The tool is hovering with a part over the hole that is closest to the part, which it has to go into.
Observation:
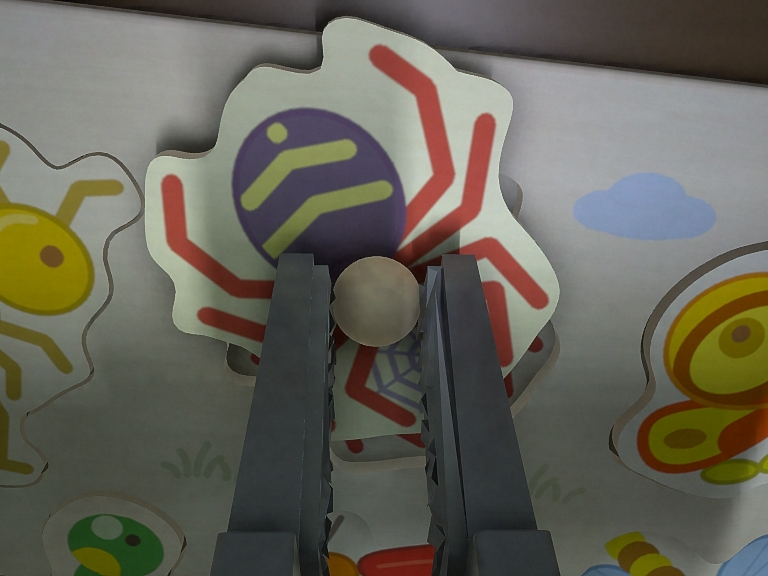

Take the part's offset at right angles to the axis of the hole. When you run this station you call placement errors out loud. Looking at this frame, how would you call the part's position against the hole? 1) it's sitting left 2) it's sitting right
1

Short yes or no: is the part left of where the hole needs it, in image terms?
Yes

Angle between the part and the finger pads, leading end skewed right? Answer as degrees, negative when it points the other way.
-1

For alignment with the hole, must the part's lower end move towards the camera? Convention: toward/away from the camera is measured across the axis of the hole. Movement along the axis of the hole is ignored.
no

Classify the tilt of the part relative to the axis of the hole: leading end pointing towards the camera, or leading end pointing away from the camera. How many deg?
1 degree away

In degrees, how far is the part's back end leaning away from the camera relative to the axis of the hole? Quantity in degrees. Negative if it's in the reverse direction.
-1
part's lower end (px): (363, 248)
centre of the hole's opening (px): (391, 319)
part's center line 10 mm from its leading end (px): (364, 273)
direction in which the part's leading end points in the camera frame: [-0.04, -0.41, 0.91]

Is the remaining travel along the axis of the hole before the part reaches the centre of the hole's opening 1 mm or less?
no
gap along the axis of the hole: 10.4 mm
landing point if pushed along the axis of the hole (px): (361, 224)
